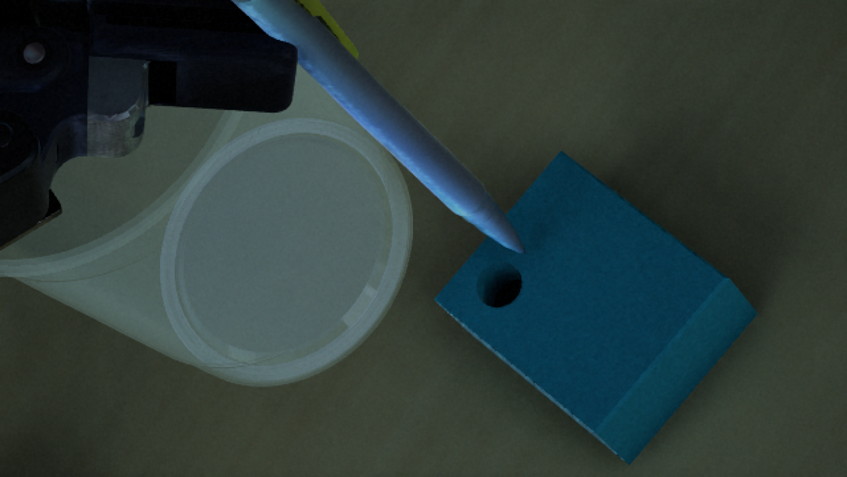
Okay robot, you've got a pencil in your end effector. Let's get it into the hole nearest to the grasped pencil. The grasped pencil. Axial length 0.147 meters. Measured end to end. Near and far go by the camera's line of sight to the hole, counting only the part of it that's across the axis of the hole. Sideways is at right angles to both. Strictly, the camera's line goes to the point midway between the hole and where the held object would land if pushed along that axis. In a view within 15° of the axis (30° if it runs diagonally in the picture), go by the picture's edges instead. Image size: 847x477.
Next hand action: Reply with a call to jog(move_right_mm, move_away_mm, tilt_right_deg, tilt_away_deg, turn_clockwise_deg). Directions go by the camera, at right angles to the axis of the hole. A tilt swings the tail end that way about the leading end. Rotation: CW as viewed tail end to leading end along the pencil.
jog(-8.6, -0.7, 1, -1, 0)
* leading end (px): (523, 252)
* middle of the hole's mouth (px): (499, 284)
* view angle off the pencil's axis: 31 degrees
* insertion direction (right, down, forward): [0.38, 0.37, 0.85]
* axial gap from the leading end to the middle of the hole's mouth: 0.13 cm
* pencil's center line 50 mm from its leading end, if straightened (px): (436, 160)
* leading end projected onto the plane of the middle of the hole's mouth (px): (525, 254)
